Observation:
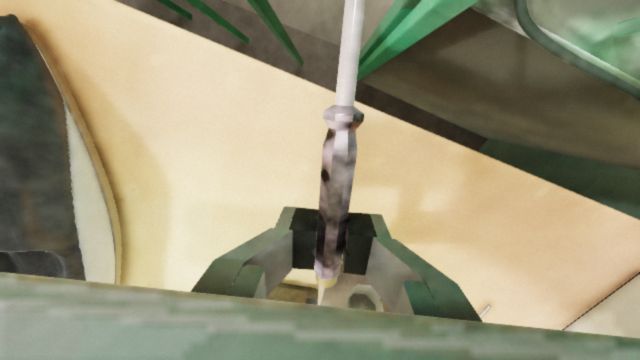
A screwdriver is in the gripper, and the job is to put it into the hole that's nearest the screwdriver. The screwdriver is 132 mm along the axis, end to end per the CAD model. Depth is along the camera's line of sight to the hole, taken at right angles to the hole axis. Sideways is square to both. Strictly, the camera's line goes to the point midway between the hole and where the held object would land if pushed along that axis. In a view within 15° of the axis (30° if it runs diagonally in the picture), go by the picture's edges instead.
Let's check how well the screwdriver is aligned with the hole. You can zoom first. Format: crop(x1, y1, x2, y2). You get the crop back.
crop(210, 150, 420, 360)
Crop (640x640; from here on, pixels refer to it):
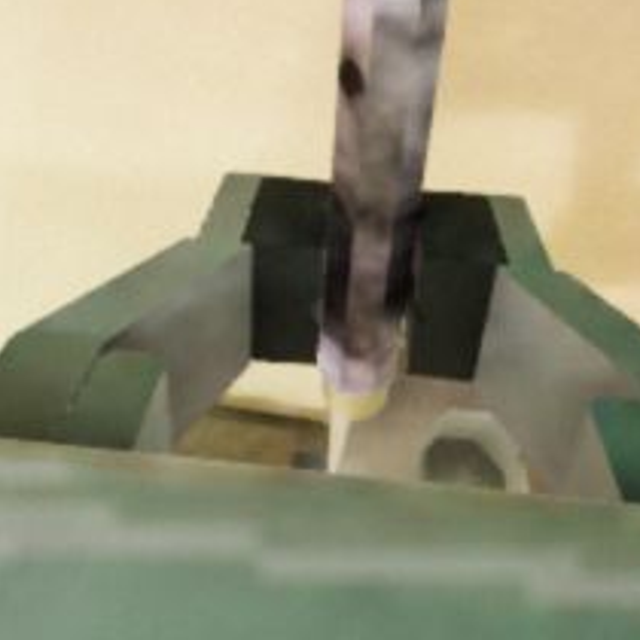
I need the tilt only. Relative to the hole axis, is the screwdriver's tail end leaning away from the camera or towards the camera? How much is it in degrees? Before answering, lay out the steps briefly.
Leading end at (353,392)
50 mm back along its center line: (385,92)
If it were straight, that would be at (371,193)
The difference has a component of 118.6 px away from the camera
At about 7.32 px/mm, that's 118.6 / 7.32 = 16.2 mm
Its tail end leans asin(16.2 / 50) = 19° that way, so its leading end points towards the camera
Answer: Away, 19°
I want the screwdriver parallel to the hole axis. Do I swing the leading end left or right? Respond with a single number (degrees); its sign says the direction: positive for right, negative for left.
-5
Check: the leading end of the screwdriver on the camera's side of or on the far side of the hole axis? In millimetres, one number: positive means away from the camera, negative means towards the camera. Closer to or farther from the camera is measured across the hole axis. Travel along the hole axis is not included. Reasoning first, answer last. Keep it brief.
Leading end at (353,392), hole at (473,467)
Gap along the axis ≈ 2.1 mm
Pushed straight in, it lands at (353,397)
Its miss has a component of 12.3 px away from the camera
Scale that way ≈ 7.16 px/mm
Offset = 12.3 / 7.16 = 1.7 mm
Answer: +1.7
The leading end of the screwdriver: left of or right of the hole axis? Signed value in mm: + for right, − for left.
-19.2
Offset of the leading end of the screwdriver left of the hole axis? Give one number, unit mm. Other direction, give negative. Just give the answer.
+19.2
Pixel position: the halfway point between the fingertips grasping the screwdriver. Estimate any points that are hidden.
(368,219)
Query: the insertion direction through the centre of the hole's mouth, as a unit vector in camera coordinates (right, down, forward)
[-0.01, 0.72, 0.69]
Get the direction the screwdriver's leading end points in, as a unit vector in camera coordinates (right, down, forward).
[-0.06, 0.91, 0.41]
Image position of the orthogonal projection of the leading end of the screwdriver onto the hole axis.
(476,462)
